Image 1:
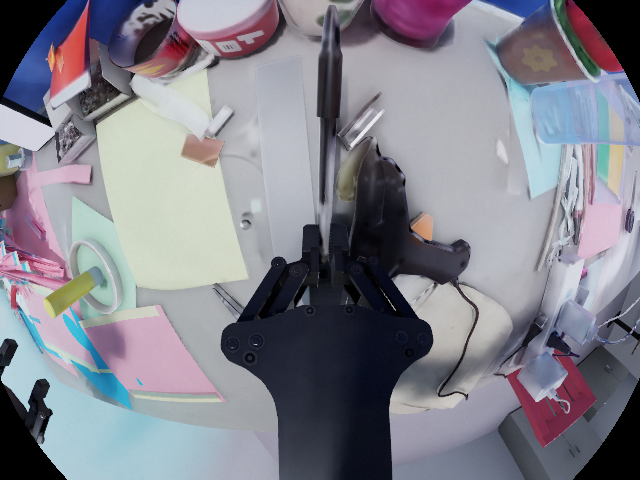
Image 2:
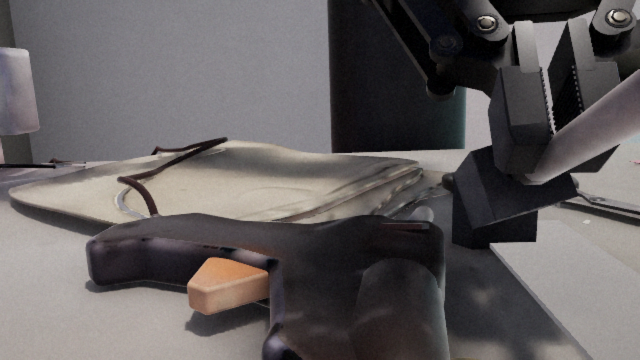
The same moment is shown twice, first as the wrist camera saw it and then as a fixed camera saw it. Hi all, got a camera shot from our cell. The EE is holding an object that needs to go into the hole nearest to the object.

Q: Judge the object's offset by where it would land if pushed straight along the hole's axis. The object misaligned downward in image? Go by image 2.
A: Yes

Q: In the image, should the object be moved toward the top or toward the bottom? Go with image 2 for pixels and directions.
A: Top

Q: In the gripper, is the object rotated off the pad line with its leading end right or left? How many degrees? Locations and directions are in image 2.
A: 0.1° left
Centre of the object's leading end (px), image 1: (322, 261)
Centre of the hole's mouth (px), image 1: (322, 273)
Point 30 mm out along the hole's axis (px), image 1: (324, 236)
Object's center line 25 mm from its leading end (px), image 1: (323, 229)
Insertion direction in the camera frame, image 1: [-0.02, 0.79, 0.62]
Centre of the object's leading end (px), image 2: (530, 172)
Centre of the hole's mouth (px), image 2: (520, 166)
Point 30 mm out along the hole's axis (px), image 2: (556, 140)
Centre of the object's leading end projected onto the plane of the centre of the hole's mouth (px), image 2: (522, 177)
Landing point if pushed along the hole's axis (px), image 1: (322, 270)

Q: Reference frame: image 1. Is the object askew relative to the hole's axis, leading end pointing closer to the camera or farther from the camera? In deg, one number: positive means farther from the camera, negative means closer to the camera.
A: -0.3

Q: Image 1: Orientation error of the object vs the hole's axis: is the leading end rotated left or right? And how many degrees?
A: 0.3° left
